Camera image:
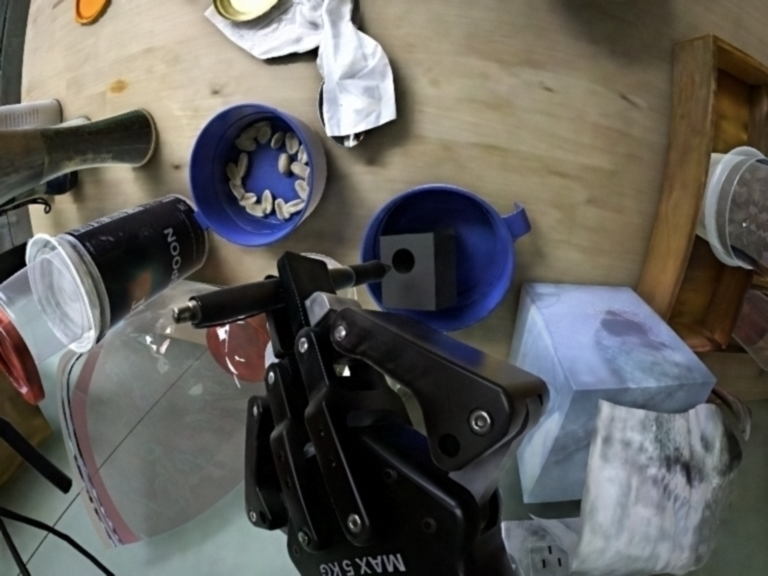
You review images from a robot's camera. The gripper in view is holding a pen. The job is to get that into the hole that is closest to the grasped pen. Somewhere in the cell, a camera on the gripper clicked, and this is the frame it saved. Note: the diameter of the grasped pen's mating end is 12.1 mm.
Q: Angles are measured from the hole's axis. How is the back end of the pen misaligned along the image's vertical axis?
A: Tilted down

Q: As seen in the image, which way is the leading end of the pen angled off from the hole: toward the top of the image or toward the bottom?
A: top

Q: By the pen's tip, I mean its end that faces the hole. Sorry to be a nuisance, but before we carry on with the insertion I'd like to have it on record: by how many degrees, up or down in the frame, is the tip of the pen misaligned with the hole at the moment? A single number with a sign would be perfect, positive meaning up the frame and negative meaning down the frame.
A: +3°

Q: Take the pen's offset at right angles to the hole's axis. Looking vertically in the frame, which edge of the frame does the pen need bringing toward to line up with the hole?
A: The top edge

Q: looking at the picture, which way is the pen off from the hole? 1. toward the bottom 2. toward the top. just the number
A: 1

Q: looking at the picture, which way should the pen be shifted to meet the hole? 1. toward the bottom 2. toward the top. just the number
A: 2

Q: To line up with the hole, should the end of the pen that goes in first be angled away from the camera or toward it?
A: toward

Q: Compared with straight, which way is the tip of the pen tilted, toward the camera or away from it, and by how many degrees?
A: Away from the camera, 3°
